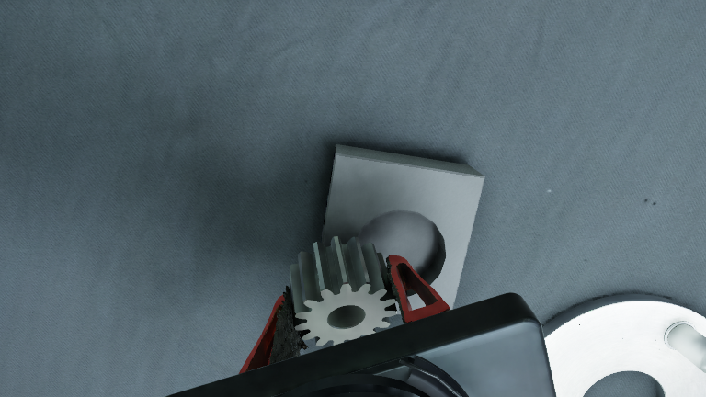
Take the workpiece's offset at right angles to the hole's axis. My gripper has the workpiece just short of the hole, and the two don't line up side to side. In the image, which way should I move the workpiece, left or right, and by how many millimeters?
Right, 29 mm
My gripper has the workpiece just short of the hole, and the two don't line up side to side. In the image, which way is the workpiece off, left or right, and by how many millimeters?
Left, 29 mm
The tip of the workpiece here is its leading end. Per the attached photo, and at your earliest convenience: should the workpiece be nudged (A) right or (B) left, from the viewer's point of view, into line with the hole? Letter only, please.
A
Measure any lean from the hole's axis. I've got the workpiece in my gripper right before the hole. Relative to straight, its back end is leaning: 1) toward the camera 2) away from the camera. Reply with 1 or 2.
2
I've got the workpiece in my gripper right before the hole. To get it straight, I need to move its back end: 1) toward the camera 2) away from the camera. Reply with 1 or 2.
1
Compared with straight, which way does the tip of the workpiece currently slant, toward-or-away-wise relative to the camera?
Toward the camera
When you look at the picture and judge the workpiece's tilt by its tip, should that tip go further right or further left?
The tip should go further right.
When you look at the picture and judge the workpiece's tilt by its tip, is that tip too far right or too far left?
The tip is too far left.
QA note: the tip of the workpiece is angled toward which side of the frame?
Left
